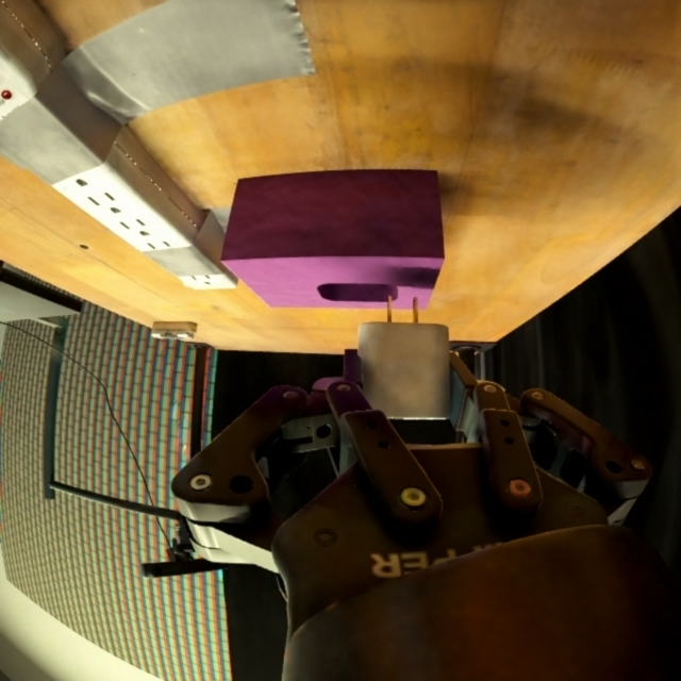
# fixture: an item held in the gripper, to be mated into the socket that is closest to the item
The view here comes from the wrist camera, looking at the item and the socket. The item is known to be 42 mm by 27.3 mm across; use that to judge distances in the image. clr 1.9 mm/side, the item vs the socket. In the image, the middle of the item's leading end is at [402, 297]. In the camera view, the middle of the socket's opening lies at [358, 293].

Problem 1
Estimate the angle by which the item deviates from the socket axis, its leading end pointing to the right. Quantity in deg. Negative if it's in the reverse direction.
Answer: -1

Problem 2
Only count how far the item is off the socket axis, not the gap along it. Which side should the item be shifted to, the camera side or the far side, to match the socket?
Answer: The far side, 27.9 mm.

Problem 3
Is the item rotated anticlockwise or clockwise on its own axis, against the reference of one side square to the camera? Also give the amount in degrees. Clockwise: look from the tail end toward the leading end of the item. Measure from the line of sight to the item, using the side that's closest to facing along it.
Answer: 7° clockwise

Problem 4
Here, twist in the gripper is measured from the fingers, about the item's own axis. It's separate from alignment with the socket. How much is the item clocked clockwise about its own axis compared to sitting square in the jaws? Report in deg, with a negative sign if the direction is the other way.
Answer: -3

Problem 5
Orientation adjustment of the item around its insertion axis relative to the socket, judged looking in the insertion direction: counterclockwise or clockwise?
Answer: counterclockwise

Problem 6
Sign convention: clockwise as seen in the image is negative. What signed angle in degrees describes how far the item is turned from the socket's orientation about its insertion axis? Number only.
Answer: -5

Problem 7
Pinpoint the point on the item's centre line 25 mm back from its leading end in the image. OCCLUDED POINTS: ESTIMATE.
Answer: [402, 347]

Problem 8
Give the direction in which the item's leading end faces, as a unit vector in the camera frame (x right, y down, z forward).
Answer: [0.04, -0.98, 0.20]

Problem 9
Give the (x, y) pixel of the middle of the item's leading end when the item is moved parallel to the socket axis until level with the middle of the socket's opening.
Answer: [402, 275]
